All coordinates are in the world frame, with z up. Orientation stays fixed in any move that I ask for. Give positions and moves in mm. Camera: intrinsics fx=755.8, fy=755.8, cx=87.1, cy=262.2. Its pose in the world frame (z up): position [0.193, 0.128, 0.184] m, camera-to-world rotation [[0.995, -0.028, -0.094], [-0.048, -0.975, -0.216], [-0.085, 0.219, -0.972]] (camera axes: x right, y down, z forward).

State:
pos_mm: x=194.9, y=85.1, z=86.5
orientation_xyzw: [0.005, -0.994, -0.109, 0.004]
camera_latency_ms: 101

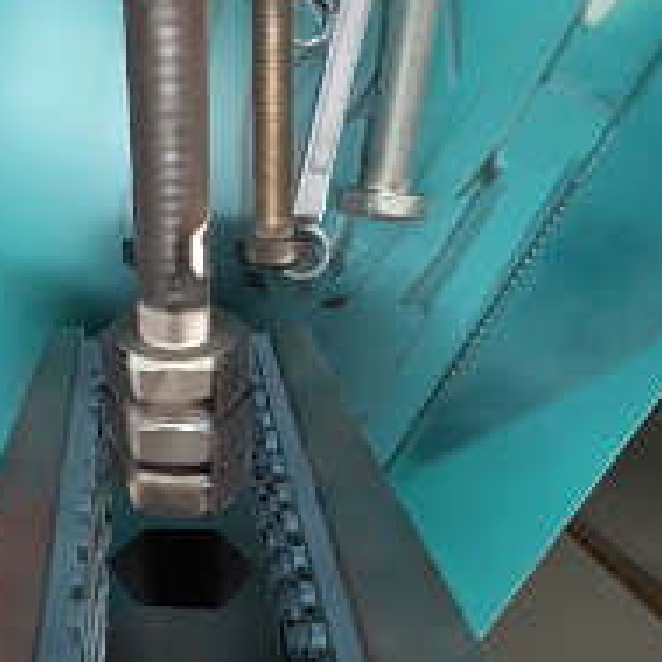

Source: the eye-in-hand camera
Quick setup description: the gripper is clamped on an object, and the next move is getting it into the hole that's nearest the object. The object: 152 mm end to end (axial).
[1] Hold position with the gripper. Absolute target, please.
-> x=194.9, y=85.1, z=86.5
